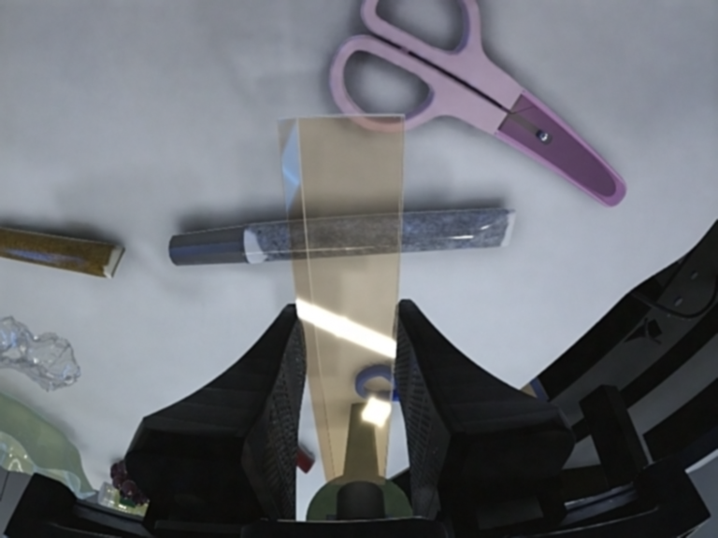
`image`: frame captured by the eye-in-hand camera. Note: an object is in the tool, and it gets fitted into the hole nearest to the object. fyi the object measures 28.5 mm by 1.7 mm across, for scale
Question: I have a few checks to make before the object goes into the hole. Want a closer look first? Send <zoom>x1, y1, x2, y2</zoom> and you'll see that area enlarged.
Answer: <zoom>240, 328, 450, 538</zoom>
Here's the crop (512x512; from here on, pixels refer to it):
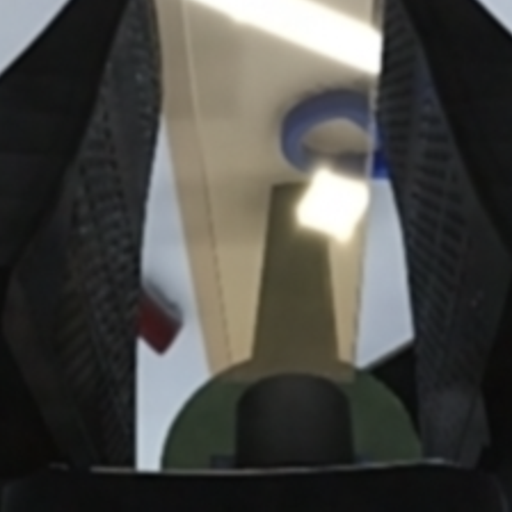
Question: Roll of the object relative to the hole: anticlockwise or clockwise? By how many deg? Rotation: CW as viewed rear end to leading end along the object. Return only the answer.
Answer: 1.1° anticlockwise
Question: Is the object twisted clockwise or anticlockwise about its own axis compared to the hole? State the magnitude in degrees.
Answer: 1.1° anticlockwise
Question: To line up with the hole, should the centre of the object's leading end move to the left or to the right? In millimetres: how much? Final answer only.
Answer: 2.4 mm left
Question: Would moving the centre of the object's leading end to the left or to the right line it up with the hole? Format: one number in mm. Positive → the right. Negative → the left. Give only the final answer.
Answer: -2.4
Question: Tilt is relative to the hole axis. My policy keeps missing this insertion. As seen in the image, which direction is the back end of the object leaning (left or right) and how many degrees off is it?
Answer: Right, 6.0 degrees
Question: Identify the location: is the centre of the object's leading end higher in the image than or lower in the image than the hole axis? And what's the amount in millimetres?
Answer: 14.3 mm higher
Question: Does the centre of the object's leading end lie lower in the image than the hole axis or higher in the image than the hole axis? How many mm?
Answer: 14.3 mm higher
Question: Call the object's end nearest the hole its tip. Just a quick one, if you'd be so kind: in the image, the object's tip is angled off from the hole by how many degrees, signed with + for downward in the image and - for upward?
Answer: +10.9°
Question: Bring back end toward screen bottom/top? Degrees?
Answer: Toward screen bottom, 10.9°
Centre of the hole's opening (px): x=288, y=469
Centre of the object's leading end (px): x=281, y=378
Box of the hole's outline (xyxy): [216, 455, 362, 480]
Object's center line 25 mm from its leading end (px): x=278, y=319
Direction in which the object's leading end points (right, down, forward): [0.02, 0.86, 0.51]
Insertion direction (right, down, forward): [0.12, 0.74, 0.66]
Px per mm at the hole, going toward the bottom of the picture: 4.1
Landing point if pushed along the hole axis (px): x=299, y=411
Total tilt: 12.5°
